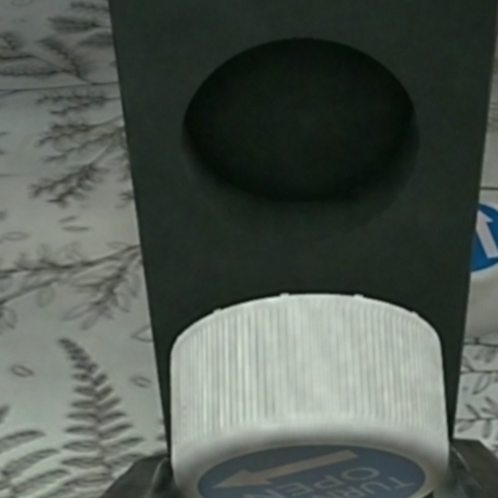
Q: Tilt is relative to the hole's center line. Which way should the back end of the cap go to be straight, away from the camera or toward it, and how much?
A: Toward the camera, 22 degrees.

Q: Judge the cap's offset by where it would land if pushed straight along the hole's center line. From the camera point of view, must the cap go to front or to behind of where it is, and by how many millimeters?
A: To front, 2.8 mm
